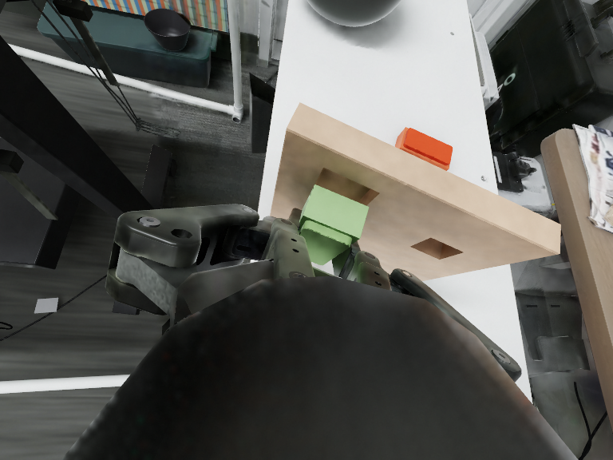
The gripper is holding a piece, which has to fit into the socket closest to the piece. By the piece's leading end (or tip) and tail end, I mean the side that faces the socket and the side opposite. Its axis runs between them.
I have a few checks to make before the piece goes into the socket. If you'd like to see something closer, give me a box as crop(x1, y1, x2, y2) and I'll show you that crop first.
crop(230, 140, 380, 290)
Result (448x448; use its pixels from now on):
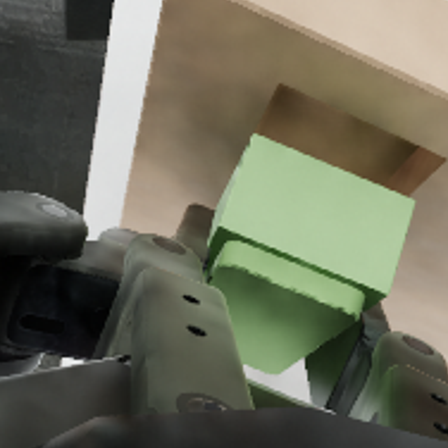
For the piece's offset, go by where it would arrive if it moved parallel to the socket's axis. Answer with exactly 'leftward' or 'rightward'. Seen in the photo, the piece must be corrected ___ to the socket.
rightward
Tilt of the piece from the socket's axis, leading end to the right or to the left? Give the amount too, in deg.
Left, 2°
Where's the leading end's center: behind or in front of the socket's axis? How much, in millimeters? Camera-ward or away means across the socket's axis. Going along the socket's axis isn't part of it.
Behind, 2.9 mm
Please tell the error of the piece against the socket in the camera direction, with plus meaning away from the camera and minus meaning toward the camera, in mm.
+2.9 mm
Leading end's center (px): [287, 228]
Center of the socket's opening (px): [311, 192]
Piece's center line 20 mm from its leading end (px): [258, 312]
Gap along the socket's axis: 8.8 mm
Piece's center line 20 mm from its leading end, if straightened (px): [255, 311]
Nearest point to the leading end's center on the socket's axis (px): [297, 226]
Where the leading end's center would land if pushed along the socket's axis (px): [300, 194]
